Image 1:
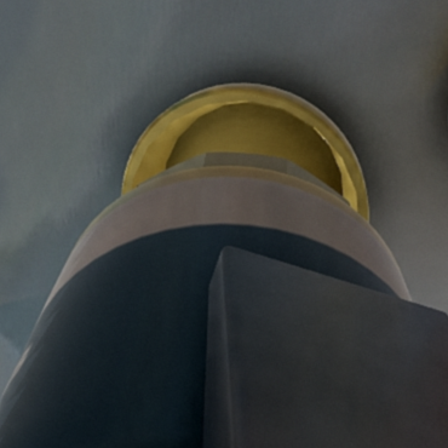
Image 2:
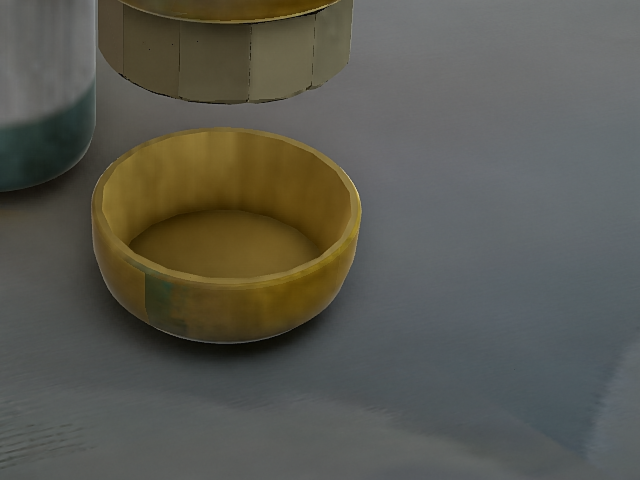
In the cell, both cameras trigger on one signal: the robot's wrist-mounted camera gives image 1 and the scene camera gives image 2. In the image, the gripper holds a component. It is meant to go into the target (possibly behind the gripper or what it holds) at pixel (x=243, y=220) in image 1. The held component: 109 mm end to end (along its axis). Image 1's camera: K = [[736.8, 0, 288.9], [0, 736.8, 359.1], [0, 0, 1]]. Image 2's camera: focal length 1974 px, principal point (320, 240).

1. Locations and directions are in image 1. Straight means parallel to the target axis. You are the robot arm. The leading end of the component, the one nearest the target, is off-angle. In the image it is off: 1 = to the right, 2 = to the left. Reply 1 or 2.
2
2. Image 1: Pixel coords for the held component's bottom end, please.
(238, 283)
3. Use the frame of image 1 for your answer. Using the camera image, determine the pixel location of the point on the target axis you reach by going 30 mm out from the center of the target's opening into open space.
(226, 266)
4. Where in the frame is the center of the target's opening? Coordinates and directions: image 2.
(227, 201)
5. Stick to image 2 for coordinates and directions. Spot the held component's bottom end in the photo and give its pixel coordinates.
(226, 51)
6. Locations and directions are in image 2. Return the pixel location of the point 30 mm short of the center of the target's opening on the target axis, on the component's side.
(232, 89)
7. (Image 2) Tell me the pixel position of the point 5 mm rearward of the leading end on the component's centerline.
(226, 29)
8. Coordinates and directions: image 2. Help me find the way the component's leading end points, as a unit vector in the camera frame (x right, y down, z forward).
[-0.05, 0.86, 0.50]
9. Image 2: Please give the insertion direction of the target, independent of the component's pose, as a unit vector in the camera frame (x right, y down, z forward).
[-0.06, 0.80, 0.60]
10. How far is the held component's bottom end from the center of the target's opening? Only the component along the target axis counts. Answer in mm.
37.7 mm
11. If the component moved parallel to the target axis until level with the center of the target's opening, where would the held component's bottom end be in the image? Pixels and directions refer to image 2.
(220, 193)
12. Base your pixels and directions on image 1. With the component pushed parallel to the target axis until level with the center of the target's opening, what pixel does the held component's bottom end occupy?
(258, 221)
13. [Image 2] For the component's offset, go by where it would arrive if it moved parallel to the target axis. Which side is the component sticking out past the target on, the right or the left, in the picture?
left
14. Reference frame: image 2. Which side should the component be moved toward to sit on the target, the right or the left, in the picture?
right
